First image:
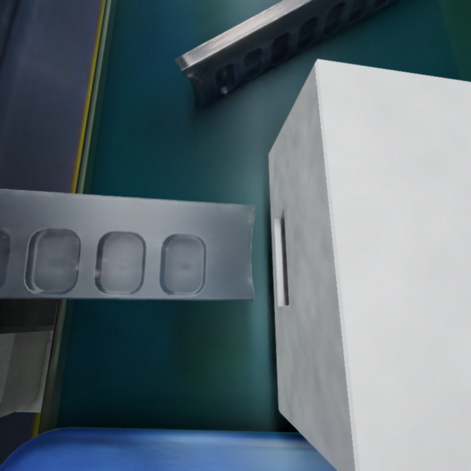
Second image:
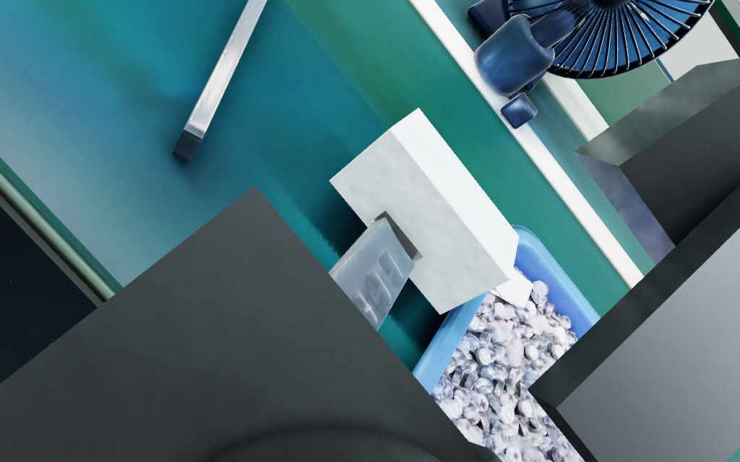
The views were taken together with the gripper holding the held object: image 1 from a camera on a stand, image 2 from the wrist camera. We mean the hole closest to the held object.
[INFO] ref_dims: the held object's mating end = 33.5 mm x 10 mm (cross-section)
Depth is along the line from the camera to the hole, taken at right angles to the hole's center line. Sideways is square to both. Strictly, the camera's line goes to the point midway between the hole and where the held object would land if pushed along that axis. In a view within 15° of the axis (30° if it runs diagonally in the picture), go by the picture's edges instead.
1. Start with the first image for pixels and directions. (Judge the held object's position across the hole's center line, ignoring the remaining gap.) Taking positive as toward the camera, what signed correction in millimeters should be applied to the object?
-2.8 mm
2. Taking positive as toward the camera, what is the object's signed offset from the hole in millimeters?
+2.8 mm
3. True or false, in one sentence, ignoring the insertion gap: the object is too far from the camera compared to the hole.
False, it is not too far from the camera.
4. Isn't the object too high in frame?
Yes
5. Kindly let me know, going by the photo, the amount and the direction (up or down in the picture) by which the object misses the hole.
Up, 1.5 mm
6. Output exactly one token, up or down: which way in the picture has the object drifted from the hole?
up
